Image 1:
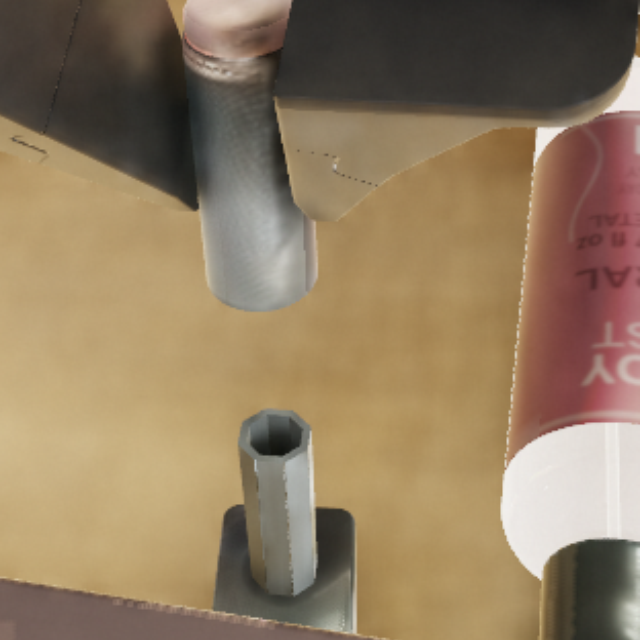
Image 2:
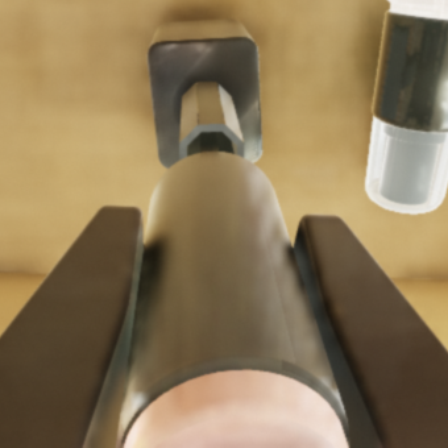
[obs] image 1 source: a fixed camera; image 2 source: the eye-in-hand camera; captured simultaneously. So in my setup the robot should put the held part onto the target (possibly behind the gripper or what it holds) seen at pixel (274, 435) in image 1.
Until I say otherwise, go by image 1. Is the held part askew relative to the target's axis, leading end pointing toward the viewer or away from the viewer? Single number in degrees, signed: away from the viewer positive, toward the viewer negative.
0
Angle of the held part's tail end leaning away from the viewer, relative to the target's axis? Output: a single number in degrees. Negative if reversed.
0
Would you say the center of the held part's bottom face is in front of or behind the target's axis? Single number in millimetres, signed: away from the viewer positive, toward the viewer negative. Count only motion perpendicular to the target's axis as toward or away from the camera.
3.2
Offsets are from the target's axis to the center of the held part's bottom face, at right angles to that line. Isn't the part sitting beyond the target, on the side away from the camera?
Yes
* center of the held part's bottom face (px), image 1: (261, 274)
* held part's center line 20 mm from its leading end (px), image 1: (253, 170)
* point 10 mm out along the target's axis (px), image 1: (271, 395)
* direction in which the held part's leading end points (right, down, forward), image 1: [0.14, 0.71, 0.69]
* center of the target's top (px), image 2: (211, 156)
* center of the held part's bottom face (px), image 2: (214, 212)
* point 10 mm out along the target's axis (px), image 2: (213, 173)
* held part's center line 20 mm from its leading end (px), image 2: (220, 288)
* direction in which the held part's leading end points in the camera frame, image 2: [-0.11, -0.39, 0.91]
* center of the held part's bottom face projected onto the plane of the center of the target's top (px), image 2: (207, 139)
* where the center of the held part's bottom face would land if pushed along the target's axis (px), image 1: (272, 421)
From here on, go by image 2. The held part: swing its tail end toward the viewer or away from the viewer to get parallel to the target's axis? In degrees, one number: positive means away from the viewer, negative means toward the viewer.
0
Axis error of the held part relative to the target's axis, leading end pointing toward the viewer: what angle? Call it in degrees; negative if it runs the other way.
0
